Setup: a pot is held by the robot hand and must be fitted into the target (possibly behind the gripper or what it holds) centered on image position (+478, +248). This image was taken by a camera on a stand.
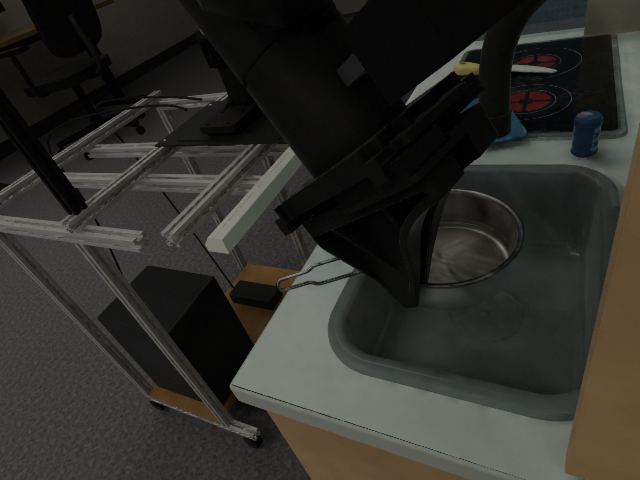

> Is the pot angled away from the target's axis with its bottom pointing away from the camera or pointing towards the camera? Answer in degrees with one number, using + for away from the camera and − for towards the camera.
0
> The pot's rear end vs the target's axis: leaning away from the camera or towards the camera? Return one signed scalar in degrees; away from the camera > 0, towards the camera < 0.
0
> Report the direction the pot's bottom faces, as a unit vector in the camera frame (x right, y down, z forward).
[0.26, 0.76, 0.60]
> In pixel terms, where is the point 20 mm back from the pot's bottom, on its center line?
[442, 242]
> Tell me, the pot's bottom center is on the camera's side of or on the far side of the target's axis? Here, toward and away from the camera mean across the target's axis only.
Camera's side
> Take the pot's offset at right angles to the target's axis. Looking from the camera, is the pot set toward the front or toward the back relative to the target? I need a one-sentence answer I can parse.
It is set toward the front.
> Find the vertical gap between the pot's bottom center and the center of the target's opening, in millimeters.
17 mm
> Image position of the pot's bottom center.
[445, 264]
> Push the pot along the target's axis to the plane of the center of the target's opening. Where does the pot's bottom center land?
[446, 280]
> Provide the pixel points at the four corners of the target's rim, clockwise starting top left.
[413, 168], [603, 169], [612, 412], [325, 345]
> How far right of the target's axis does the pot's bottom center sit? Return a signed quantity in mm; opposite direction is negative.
-24
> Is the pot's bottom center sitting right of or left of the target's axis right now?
Left
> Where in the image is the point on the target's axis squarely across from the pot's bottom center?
[478, 231]
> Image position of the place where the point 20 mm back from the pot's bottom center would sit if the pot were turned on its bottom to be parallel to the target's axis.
[442, 242]
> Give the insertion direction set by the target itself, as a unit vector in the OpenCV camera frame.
[0.26, 0.75, 0.61]
